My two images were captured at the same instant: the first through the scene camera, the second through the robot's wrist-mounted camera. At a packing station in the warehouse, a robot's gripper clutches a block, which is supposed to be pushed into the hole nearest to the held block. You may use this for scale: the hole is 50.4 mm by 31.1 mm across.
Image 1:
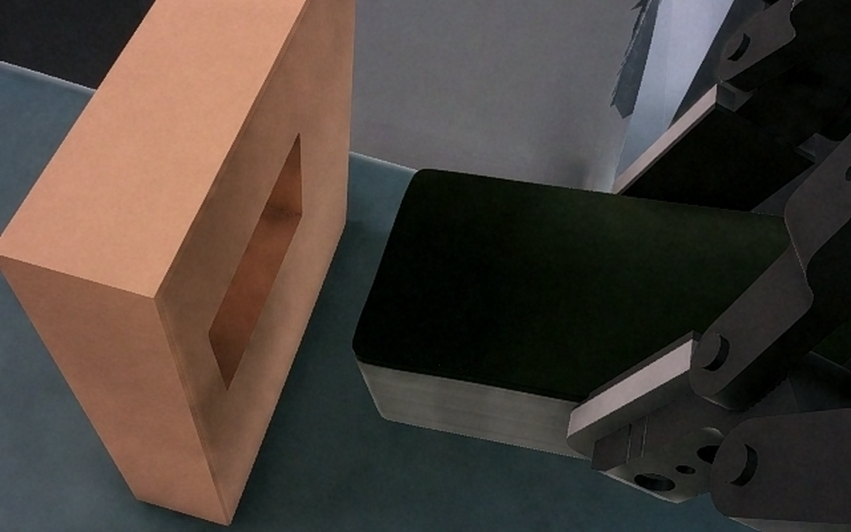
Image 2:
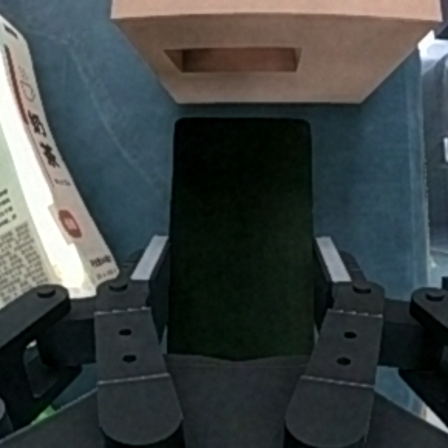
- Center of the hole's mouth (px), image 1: (262, 264)
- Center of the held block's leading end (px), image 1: (390, 292)
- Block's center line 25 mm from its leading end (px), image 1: (506, 311)
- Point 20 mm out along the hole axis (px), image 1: (353, 290)
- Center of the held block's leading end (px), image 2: (242, 130)
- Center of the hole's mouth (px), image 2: (234, 60)
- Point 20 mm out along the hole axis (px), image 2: (234, 110)
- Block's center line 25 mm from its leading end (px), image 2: (241, 194)
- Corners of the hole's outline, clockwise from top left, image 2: (162, 49), (303, 47), (296, 71), (177, 73)
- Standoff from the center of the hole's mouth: 27.3 mm
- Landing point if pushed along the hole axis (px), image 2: (242, 62)
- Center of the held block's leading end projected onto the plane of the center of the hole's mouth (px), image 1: (267, 258)

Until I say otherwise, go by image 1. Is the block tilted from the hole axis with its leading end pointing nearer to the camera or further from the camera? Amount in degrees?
Further, 10°

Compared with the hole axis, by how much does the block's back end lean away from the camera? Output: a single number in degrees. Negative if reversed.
-10

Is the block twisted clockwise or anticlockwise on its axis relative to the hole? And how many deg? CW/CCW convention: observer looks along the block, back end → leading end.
Clockwise, 3°

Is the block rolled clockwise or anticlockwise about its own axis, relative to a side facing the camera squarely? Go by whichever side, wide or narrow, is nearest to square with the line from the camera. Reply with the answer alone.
Clockwise

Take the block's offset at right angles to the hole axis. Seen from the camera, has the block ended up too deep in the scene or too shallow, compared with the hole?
Too deep

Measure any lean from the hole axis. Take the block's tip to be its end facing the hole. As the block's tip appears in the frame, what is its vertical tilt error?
Tip tilted down
